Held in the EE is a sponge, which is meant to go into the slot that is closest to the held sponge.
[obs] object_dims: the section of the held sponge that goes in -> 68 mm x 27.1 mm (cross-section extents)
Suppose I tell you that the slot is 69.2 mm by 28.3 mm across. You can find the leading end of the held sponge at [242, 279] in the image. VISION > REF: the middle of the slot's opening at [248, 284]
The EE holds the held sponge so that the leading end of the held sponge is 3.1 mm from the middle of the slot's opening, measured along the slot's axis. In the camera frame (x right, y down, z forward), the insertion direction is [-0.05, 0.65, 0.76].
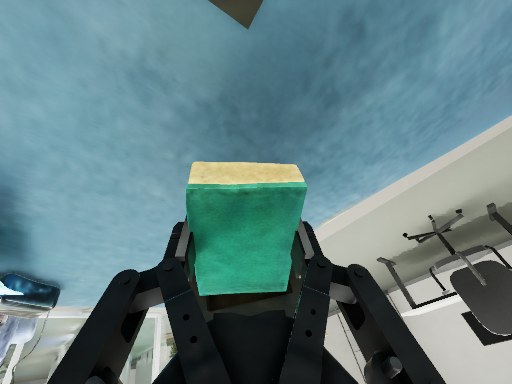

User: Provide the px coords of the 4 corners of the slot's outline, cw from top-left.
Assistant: [204, 275], [283, 260], [293, 292], [207, 312]

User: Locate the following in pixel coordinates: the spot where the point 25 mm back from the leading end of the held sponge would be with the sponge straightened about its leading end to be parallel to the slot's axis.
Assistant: [242, 267]

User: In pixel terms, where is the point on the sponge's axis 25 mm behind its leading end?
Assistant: [243, 259]

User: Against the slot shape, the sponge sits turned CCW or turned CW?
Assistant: CW

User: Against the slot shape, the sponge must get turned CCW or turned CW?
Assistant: CCW

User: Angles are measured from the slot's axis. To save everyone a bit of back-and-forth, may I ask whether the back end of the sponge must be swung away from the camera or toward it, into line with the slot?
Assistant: Toward

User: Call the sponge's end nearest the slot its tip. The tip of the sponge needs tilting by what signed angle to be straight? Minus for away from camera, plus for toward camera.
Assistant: -15°

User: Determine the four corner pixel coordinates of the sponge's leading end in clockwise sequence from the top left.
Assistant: [202, 267], [280, 264], [286, 292], [198, 297]

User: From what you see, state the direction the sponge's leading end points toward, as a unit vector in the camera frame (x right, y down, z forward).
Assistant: [-0.05, 0.82, 0.57]

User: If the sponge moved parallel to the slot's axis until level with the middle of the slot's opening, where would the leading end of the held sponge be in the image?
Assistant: [242, 280]

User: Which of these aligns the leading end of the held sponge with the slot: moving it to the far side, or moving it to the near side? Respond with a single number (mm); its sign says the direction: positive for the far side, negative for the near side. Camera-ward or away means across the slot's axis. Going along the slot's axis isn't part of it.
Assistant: -2.4

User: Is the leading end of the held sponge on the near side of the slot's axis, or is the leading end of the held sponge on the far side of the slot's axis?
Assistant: far side

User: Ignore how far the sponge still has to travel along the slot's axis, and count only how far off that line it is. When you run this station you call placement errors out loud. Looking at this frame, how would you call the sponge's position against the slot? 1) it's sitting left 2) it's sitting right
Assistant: 1

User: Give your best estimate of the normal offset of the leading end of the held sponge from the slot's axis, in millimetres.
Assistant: 5.4
